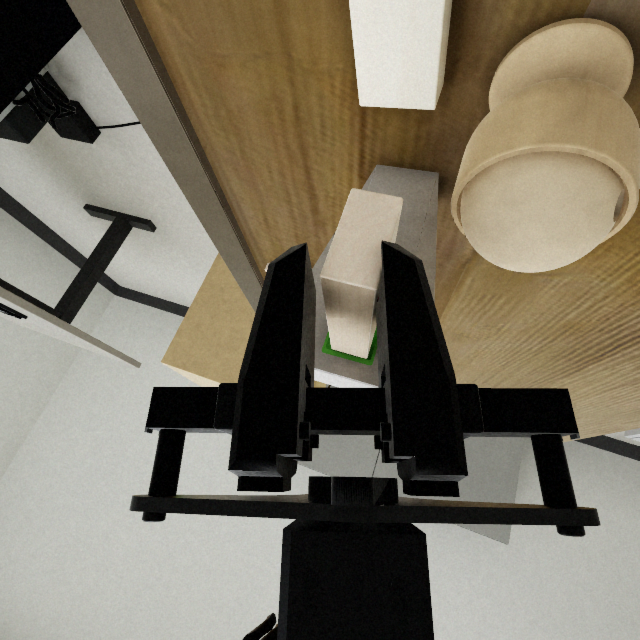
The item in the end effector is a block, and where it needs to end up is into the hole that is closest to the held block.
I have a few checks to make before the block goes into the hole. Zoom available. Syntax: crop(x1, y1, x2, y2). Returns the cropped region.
crop(210, 170, 480, 440)
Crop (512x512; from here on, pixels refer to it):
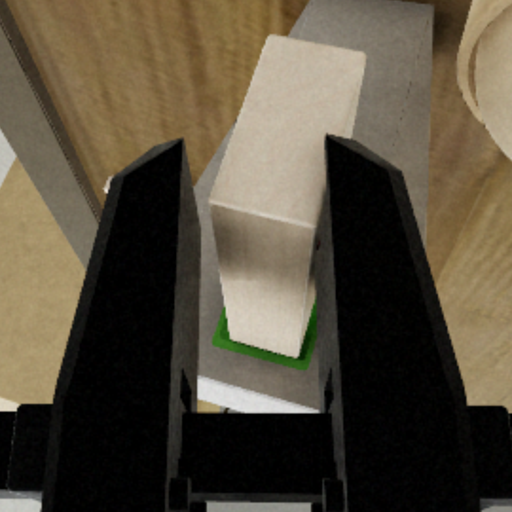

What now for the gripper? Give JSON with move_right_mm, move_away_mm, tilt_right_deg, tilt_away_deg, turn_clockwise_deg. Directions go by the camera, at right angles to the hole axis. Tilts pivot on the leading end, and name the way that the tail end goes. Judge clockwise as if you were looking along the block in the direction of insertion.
{"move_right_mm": 0.3, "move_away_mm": 2.9, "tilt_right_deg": -3, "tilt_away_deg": 2, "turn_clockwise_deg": 1}

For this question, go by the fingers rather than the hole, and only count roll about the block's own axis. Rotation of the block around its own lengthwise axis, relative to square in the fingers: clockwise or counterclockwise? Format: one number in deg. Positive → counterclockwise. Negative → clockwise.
-17
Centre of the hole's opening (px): (282, 279)
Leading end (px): (282, 286)
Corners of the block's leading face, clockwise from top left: (268, 219), (333, 235), (297, 359), (229, 340)
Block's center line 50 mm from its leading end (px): (288, 162)
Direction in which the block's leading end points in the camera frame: [0.08, 0.38, 0.92]
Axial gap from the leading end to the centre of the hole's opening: 2.6 mm
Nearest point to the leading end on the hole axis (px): (282, 274)
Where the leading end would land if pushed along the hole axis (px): (283, 291)
